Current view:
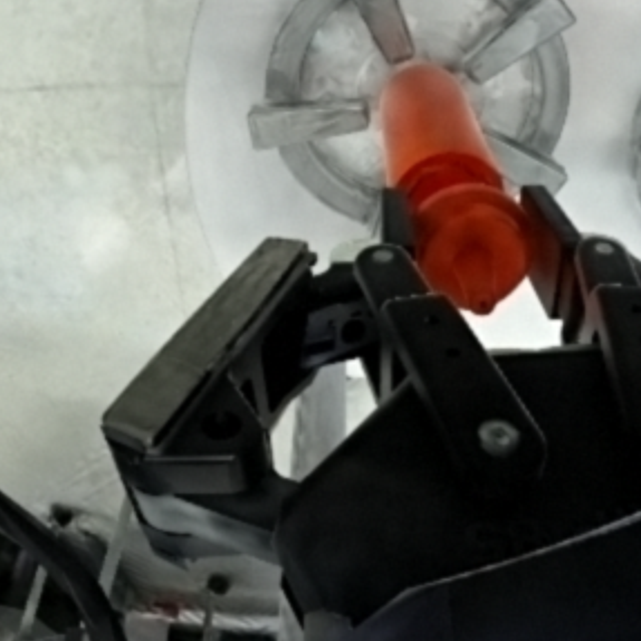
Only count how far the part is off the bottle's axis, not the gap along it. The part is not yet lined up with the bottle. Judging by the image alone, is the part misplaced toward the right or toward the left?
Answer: Toward the right
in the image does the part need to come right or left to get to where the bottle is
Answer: left
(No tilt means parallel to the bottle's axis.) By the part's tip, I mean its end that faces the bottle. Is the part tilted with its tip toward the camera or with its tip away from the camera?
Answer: It's tilted 9° with its tip away from the camera.
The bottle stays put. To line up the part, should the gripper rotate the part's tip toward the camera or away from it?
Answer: Rotate the tip 9° toward the camera.
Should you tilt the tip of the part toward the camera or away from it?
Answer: toward
